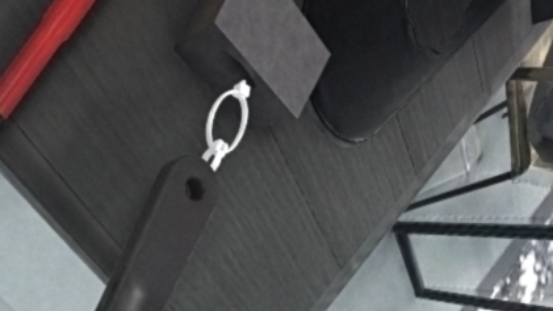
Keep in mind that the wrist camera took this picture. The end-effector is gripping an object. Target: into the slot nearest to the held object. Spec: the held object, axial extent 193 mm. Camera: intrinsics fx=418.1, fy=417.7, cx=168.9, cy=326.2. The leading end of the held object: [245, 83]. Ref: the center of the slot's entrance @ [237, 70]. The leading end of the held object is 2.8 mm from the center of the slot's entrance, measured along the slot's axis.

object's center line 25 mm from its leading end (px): [217, 142]
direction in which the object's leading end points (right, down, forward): [0.41, -0.90, 0.11]
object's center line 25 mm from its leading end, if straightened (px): [213, 143]
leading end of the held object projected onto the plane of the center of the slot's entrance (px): [248, 76]

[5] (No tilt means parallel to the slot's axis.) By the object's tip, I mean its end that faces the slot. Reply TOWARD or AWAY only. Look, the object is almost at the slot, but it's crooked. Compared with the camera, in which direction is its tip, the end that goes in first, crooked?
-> AWAY

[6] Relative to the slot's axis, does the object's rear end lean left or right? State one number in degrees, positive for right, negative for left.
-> 2

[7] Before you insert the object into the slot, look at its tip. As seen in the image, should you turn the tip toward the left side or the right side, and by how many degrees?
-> The right side, 2 degrees

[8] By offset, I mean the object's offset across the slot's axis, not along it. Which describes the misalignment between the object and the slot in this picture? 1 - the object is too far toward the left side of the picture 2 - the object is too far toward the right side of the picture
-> 2

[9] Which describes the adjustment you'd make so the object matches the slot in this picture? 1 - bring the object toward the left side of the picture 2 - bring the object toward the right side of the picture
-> 1
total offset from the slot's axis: 0.0046 m
